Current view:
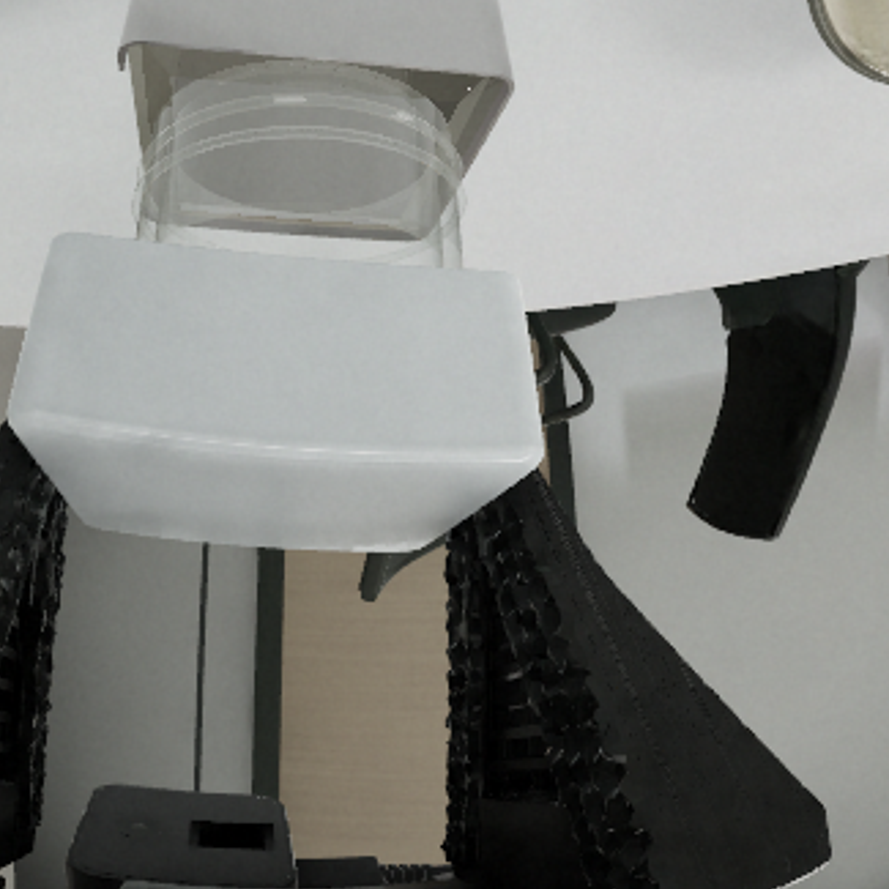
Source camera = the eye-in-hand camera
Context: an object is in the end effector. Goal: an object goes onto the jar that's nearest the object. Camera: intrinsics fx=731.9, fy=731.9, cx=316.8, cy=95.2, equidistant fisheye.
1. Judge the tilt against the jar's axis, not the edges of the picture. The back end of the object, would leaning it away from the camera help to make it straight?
Yes

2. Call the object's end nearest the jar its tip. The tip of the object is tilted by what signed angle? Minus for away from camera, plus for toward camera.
-9°

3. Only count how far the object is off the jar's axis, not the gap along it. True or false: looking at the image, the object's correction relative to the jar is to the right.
True
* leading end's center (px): [272, 358]
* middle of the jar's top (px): [297, 276]
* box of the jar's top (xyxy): [133, 203, 461, 325]
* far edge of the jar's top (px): [294, 326]
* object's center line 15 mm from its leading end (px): [266, 451]
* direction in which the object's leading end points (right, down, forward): [0.02, -0.71, 0.71]
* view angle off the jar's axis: 68°
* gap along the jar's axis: 14 mm
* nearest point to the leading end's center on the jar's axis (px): [295, 358]
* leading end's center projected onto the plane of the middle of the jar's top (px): [275, 276]
